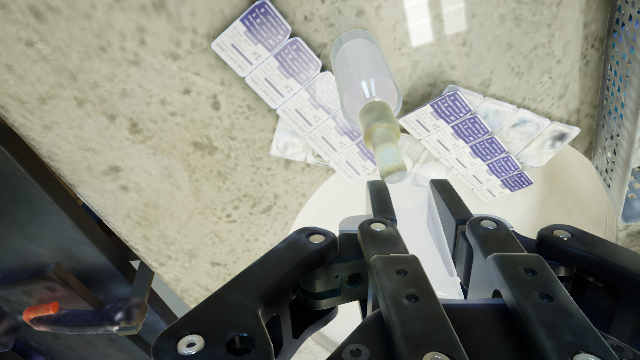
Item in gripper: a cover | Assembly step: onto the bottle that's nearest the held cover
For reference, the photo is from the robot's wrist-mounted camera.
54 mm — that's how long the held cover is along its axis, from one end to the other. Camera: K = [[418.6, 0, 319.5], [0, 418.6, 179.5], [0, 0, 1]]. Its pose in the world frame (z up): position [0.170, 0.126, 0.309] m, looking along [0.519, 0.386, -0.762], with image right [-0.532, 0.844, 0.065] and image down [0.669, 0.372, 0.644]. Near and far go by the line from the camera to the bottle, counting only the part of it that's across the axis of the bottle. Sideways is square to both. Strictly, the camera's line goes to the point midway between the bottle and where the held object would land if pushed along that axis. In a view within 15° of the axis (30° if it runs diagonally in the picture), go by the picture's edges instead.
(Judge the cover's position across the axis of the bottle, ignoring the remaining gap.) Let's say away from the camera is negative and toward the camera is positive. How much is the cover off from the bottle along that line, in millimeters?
+1.7 mm

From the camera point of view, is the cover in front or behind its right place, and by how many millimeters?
In front, 1.7 mm

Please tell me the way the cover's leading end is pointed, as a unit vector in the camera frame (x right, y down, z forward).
[-0.01, -0.65, 0.76]

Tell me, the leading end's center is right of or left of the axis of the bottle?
right

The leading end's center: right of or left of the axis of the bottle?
right

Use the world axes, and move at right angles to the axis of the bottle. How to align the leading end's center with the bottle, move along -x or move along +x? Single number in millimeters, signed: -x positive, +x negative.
-2.4

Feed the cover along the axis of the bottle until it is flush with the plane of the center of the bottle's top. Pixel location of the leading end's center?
[397, 170]

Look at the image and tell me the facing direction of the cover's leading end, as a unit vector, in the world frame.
[-0.03, 0.04, -1.00]

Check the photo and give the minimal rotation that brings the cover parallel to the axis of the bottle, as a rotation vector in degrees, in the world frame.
[-2, -2, 0]

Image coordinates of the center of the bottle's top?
[394, 174]

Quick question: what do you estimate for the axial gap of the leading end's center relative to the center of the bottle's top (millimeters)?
12.9 mm

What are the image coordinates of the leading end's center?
[403, 190]

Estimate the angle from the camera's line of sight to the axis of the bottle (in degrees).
42°

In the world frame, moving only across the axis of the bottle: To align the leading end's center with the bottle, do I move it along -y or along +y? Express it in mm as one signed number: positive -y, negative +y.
-0.4

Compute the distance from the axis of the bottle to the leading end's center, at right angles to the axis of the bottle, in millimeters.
2.4 mm

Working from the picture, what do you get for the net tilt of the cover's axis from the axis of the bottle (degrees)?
3°
